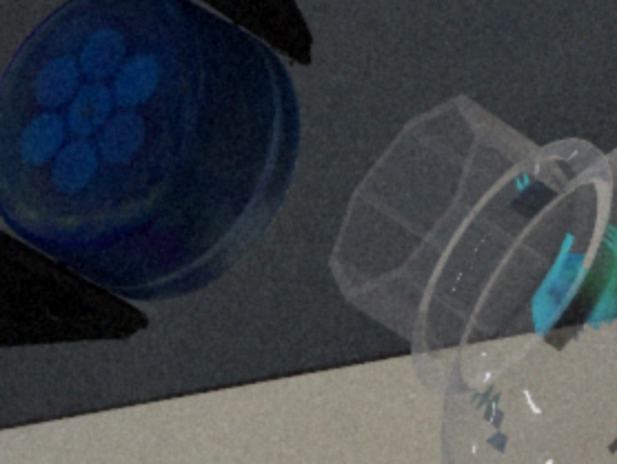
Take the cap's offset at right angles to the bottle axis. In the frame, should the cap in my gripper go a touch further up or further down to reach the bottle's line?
up

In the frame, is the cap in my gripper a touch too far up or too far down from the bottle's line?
down

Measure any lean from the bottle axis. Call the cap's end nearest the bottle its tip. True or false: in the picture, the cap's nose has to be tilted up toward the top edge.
False

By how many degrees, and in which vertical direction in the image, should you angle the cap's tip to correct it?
2° down

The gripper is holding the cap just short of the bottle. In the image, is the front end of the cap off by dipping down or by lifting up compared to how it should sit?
up

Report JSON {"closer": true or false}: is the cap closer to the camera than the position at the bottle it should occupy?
{"closer": false}

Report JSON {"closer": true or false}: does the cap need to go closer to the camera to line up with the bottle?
{"closer": true}

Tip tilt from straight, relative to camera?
25° away from the camera.
